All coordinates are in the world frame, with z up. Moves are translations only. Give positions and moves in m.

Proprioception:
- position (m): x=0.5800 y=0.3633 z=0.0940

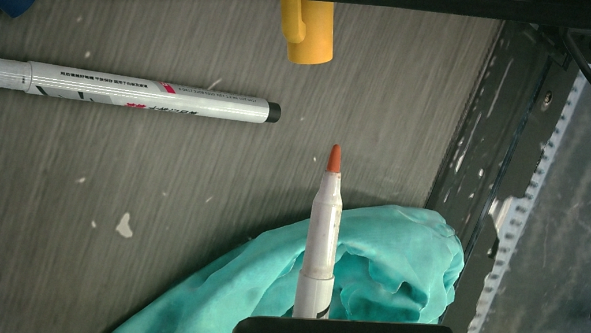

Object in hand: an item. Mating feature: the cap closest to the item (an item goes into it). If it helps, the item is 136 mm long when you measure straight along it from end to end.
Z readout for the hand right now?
0.0940
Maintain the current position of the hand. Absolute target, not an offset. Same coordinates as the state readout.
x=0.5800 y=0.3633 z=0.0940
